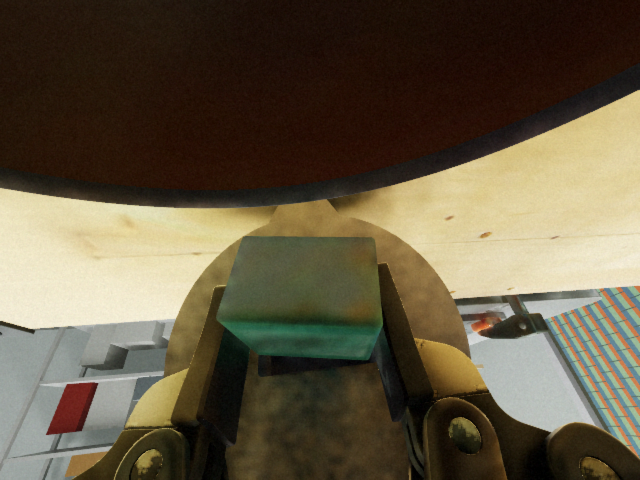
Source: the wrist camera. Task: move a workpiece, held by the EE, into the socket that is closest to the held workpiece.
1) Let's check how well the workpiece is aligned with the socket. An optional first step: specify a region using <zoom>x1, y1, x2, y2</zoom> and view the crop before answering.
<zoom>240, 200, 440, 400</zoom>
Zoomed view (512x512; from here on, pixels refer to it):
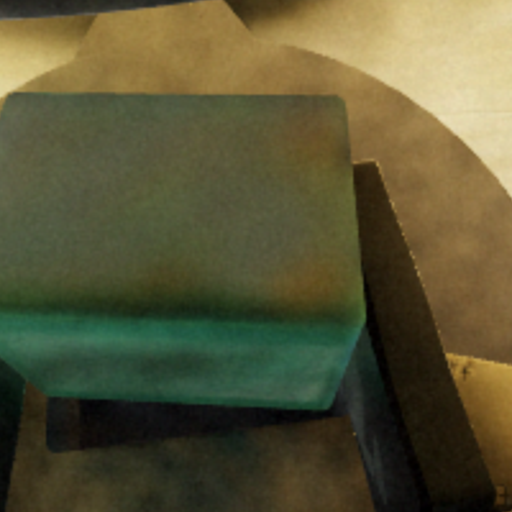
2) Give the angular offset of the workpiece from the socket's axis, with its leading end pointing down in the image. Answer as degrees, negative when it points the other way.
4
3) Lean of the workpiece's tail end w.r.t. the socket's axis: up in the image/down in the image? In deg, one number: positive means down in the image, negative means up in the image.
-4
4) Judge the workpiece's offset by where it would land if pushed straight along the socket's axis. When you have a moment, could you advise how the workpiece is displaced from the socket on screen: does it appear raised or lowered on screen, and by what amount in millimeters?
Raised, 0.9 mm
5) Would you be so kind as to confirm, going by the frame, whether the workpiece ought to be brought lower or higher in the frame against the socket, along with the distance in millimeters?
Lower, 0.9 mm
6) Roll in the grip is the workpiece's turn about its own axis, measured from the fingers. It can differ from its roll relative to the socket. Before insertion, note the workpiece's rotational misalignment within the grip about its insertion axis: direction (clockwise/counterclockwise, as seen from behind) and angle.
Clockwise, 9°
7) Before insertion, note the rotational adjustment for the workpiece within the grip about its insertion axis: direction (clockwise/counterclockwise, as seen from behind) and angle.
Counterclockwise, 9°
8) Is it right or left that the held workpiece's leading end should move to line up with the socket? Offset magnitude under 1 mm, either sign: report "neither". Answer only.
neither
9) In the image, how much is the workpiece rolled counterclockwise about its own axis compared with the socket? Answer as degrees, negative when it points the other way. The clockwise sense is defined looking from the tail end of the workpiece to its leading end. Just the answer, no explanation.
-10
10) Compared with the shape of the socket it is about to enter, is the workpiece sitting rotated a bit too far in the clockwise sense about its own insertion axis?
Yes
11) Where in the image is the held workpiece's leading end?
(190, 311)
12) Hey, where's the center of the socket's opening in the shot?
(190, 326)
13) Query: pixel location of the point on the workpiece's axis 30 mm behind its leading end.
(169, 218)
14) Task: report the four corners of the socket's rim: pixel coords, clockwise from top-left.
(50, 250), (311, 218), (354, 414), (45, 455)
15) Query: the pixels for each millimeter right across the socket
6.5
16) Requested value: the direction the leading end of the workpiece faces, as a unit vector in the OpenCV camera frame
[0.06, 0.61, 0.79]
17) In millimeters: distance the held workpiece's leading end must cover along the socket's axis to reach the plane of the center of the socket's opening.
Can't tell exactly when looking along the axis: probably 0 to 9 mm. A look from the side would help.
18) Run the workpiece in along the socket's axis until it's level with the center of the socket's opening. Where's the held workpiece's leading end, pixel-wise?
(192, 319)
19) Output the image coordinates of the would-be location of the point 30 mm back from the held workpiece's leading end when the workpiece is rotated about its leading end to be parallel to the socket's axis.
(172, 237)
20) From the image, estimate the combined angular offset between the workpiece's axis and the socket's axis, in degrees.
4°
